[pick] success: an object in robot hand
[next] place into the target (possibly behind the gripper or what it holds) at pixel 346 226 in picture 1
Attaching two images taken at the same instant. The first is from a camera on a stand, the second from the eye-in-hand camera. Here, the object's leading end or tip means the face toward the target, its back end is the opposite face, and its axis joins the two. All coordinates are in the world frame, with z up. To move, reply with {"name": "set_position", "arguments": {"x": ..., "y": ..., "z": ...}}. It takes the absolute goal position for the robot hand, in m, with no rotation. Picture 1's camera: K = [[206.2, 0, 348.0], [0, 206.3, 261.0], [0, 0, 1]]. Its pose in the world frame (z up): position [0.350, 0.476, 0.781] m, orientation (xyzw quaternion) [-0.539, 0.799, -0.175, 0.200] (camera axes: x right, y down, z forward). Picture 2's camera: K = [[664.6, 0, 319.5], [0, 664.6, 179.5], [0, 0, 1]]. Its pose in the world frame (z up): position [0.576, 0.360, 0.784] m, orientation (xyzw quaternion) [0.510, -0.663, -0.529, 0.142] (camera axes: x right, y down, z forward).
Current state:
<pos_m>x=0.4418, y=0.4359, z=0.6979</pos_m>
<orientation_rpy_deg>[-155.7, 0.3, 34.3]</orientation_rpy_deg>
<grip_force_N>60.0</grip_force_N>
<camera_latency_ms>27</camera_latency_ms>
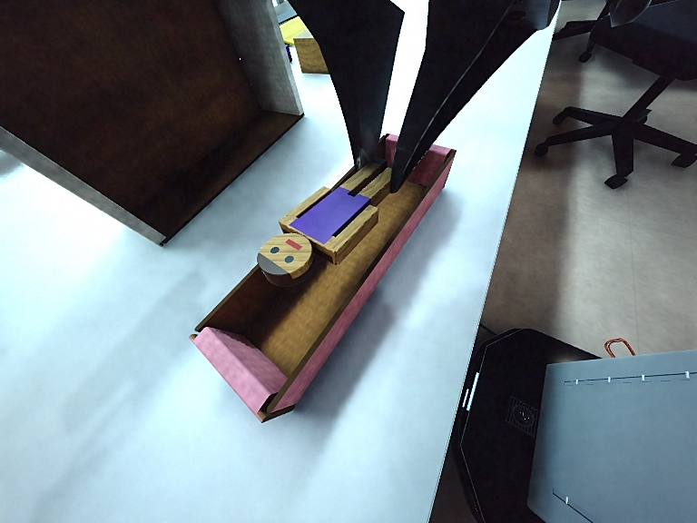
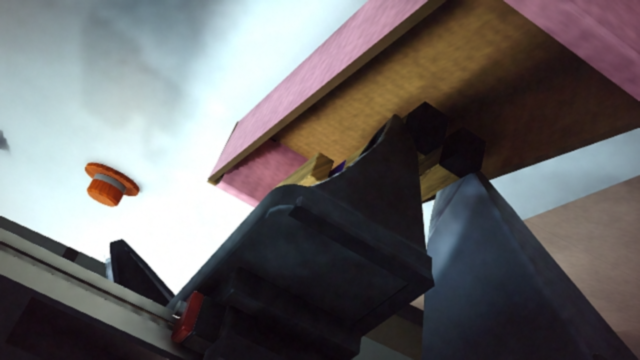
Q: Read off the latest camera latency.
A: 27 ms
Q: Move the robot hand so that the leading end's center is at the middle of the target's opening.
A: {"name": "set_position", "arguments": {"x": 0.4439, "y": 0.4347, "z": 0.6877}}
